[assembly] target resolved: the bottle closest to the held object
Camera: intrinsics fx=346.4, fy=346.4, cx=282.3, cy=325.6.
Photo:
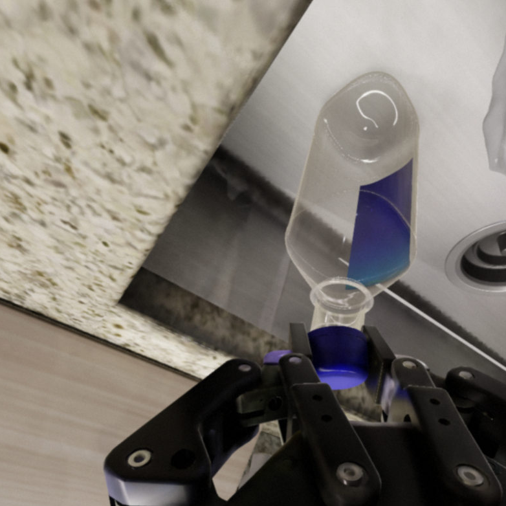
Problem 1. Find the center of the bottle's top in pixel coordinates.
[335, 335]

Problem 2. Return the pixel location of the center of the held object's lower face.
[333, 340]

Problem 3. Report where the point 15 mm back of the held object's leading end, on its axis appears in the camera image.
[335, 370]

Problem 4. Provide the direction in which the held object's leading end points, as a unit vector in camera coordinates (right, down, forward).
[0.01, -0.87, 0.49]

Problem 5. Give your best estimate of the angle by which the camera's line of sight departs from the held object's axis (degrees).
63°

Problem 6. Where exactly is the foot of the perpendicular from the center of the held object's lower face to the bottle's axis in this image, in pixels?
[334, 344]

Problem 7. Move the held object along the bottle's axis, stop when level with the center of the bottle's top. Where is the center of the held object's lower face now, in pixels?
[334, 331]

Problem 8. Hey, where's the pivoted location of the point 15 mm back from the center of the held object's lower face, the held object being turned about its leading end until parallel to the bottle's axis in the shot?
[329, 370]
